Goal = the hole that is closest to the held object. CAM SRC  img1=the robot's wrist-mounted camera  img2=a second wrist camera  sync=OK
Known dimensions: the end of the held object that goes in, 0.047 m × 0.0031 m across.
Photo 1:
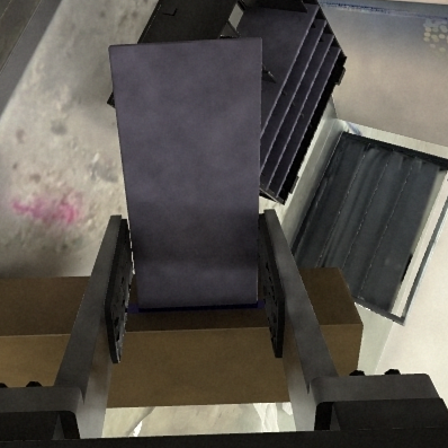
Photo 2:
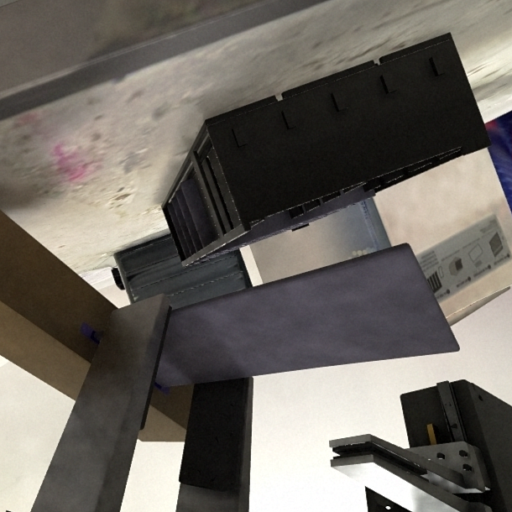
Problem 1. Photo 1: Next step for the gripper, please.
It's lined up and straight, so push it straight in.
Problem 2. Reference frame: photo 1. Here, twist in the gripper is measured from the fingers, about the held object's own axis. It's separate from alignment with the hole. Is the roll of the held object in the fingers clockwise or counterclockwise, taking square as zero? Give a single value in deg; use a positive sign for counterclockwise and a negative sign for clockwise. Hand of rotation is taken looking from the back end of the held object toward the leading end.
+1
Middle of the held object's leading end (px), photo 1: (197, 304)
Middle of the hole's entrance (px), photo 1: (198, 306)
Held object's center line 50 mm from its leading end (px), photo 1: (192, 198)
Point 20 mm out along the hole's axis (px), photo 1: (196, 266)
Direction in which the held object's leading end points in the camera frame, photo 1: [0.04, 0.90, 0.43]
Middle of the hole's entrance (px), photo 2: (129, 361)
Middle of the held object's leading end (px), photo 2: (130, 361)
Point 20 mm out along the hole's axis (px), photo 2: (163, 354)
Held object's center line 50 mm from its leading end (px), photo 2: (230, 342)
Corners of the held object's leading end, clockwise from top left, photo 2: (94, 332), (162, 382), (161, 387), (92, 337)
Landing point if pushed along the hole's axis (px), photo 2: (129, 361)
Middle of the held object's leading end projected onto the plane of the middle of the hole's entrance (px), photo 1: (198, 306)
